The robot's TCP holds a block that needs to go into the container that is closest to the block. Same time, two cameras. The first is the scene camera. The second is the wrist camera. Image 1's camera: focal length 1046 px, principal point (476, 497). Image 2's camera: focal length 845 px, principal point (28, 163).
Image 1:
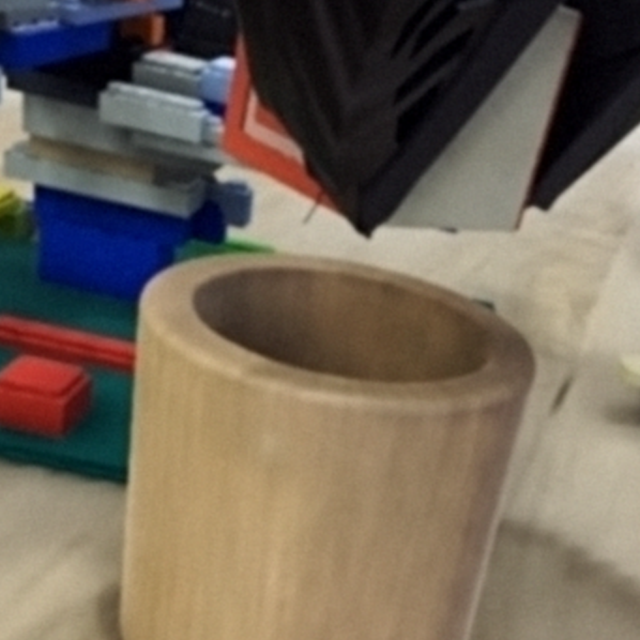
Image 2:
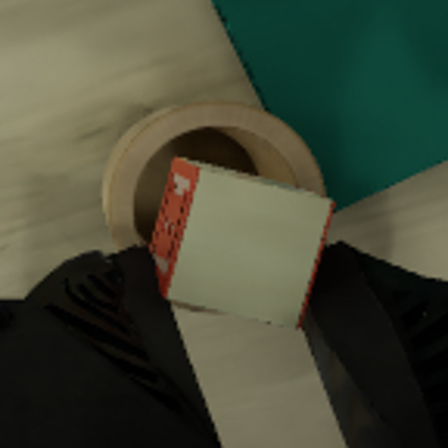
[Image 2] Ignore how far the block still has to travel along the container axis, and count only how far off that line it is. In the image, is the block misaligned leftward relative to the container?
Yes
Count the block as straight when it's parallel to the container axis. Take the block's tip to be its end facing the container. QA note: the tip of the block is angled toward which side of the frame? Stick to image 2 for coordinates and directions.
Left
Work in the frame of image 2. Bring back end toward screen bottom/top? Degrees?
Toward screen top, 3°
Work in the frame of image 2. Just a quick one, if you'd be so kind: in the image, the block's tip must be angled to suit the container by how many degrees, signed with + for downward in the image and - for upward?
+3°
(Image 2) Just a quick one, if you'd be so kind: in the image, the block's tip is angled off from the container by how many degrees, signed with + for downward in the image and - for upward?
-3°
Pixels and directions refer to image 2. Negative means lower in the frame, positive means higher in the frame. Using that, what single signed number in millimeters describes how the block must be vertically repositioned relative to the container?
+2.7 mm
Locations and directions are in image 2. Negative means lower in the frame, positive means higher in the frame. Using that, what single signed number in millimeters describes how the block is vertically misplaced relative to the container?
-2.7 mm
